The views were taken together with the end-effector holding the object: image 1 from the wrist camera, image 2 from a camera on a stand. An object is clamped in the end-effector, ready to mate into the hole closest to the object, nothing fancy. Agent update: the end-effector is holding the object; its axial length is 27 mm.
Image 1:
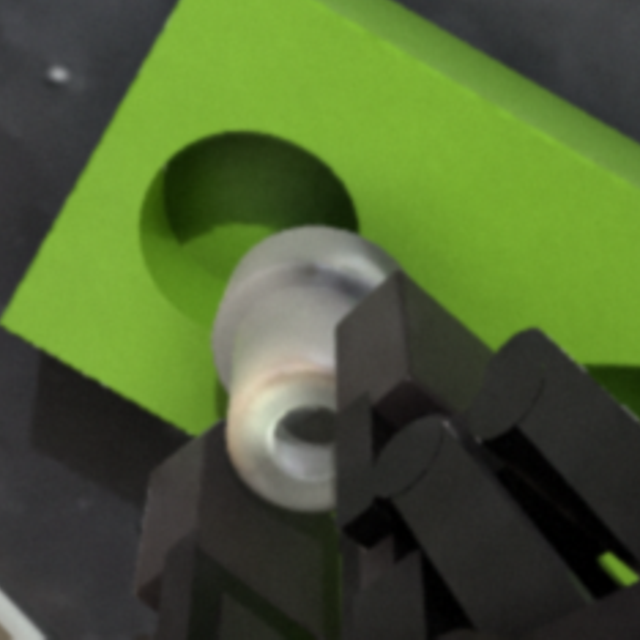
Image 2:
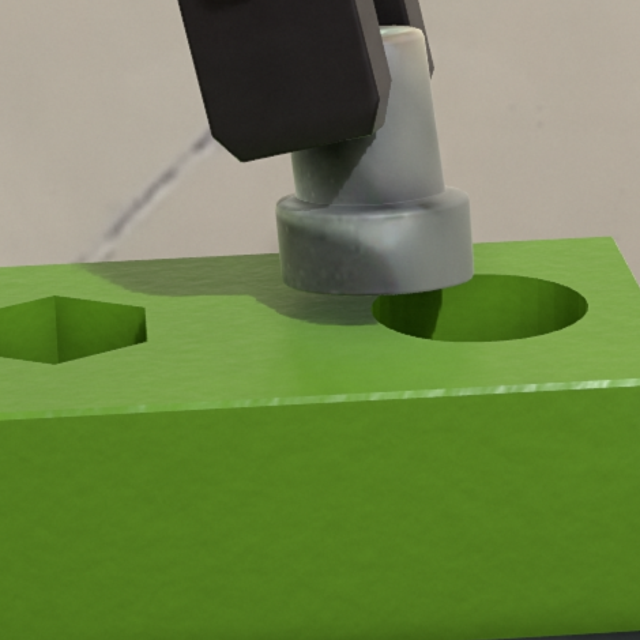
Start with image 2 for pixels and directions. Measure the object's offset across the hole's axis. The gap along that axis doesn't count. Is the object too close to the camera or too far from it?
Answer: Too far

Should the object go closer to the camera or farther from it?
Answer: Closer

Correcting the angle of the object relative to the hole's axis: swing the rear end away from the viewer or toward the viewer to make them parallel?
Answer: toward
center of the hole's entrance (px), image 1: (248, 236)
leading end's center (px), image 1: (323, 315)
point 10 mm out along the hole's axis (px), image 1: (237, 265)
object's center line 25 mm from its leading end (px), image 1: (284, 436)
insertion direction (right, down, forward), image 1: [0.10, -0.23, 0.97]
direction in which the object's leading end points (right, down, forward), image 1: [0.17, -0.35, 0.92]
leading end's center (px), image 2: (377, 279)
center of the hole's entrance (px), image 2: (479, 306)
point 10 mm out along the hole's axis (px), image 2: (478, 217)
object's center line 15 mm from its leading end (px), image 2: (372, 140)
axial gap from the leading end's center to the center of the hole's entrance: 2.8 mm
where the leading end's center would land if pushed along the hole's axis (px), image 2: (378, 305)
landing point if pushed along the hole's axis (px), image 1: (325, 306)

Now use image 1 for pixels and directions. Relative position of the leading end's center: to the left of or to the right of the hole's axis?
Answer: right

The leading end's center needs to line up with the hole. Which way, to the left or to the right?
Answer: left
